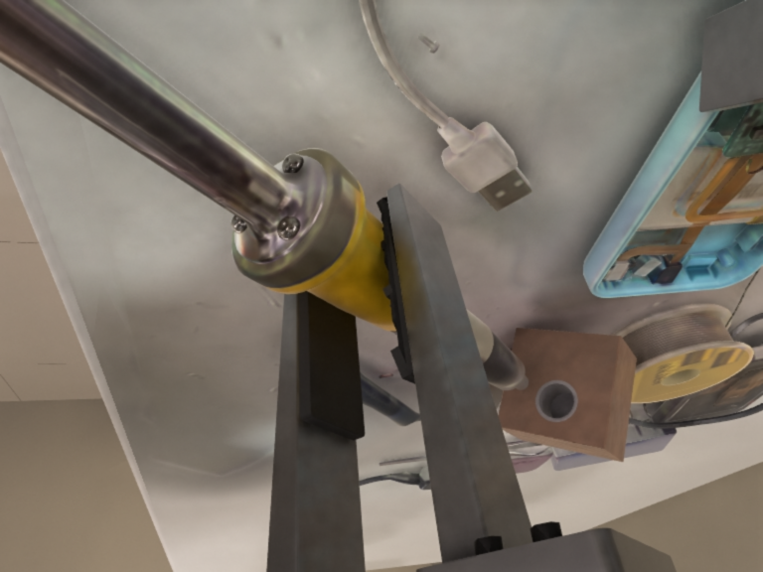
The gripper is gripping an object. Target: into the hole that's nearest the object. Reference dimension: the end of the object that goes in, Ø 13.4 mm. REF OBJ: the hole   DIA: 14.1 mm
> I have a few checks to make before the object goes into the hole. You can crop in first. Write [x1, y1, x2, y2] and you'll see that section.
[480, 320, 630, 470]
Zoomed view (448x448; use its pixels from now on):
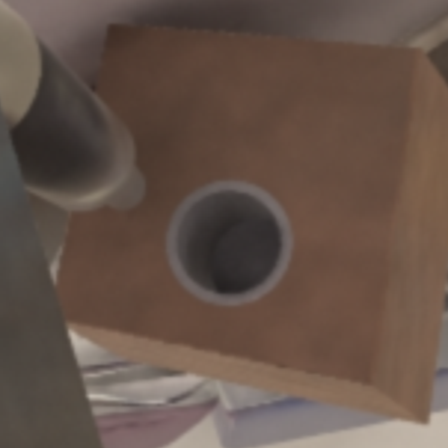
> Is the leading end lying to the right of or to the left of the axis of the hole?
Left
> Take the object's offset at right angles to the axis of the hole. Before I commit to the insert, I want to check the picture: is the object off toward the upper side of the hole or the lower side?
It's off toward the upper side in the picture.
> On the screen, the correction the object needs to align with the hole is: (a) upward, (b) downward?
(b) downward
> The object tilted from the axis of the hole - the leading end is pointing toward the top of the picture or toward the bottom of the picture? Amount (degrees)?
0°
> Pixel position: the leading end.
(123, 187)
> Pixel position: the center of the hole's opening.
(227, 242)
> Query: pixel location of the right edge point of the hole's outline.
(280, 232)
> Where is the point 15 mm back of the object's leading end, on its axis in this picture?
(77, 154)
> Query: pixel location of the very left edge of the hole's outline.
(176, 250)
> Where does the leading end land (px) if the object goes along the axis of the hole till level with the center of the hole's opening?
(170, 222)
